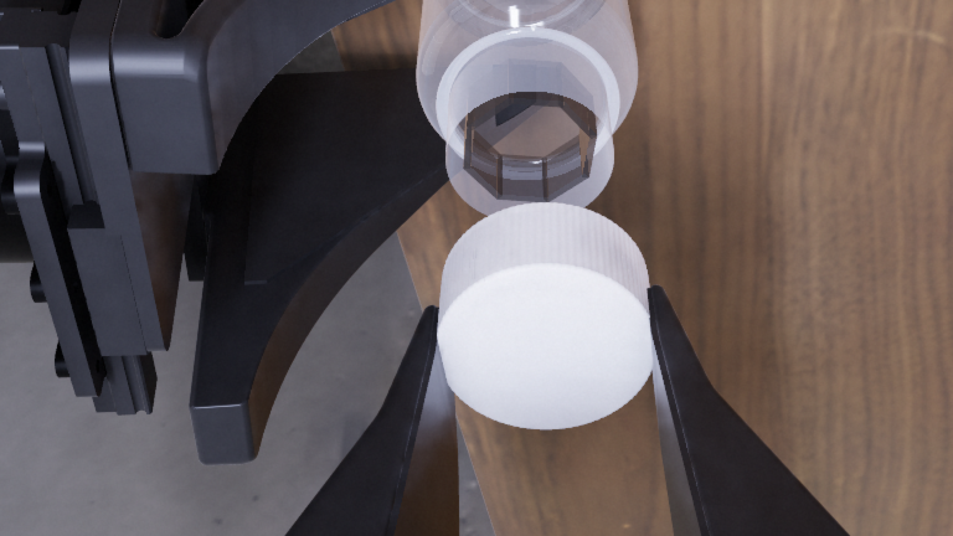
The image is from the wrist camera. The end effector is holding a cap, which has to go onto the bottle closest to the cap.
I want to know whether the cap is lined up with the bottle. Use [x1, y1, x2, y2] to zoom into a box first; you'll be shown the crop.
[360, 60, 740, 440]
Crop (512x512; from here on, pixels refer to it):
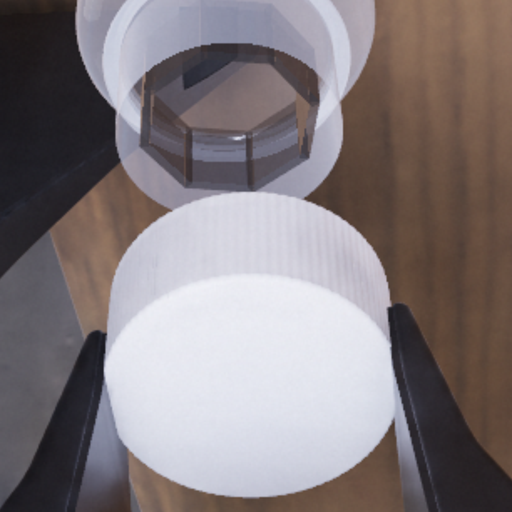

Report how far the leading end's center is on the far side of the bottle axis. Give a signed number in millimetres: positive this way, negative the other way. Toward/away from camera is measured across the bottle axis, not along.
10.3

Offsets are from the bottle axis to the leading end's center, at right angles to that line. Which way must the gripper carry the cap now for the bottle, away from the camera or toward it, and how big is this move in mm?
Toward the camera, 10.3 mm.

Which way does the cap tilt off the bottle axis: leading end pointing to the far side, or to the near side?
Far side

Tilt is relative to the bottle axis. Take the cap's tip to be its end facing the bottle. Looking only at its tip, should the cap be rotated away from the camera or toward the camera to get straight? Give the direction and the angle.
Toward the camera, 7°

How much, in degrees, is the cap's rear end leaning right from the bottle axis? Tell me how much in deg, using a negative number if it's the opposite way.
-1

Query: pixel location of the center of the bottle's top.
(229, 125)

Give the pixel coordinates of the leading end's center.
(249, 306)

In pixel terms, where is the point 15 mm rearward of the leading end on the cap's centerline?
(250, 380)

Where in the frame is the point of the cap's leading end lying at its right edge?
(389, 301)

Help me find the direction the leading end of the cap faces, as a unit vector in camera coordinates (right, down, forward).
[0.04, -0.61, 0.79]

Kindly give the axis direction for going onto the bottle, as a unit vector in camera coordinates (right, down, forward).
[0.01, -0.70, 0.72]

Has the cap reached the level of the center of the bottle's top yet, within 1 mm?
No

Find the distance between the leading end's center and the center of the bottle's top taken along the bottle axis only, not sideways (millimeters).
25.9 mm

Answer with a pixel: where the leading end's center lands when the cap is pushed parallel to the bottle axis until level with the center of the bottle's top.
(242, 180)

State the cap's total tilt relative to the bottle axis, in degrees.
7°
